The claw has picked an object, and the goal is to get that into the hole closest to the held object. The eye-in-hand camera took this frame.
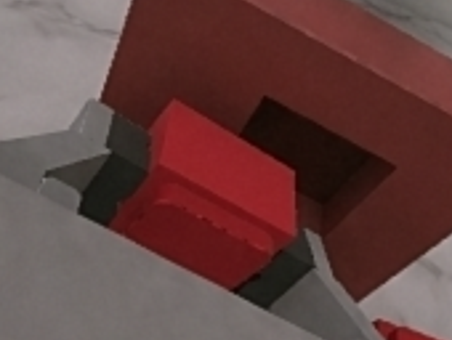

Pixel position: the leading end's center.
(196, 177)

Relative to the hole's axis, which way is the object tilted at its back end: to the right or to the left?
right

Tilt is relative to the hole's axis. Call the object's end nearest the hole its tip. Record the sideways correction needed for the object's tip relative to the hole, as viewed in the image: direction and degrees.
Right, 10.3°

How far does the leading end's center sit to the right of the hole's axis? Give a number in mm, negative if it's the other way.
-21.3

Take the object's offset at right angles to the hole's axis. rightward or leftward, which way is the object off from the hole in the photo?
leftward

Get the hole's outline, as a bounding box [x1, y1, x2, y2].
[205, 94, 398, 244]

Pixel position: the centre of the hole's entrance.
(293, 177)

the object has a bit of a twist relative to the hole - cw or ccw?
cw

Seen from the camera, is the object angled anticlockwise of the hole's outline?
No

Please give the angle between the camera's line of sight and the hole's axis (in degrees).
42.5

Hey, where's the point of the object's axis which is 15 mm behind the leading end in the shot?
(188, 227)

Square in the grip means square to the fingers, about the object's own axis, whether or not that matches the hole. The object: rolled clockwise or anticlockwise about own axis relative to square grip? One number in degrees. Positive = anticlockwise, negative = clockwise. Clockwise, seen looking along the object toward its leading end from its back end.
2.0

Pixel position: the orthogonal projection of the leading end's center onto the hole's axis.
(289, 196)

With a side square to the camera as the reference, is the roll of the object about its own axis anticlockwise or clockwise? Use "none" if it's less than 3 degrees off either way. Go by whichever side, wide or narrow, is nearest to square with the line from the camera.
clockwise
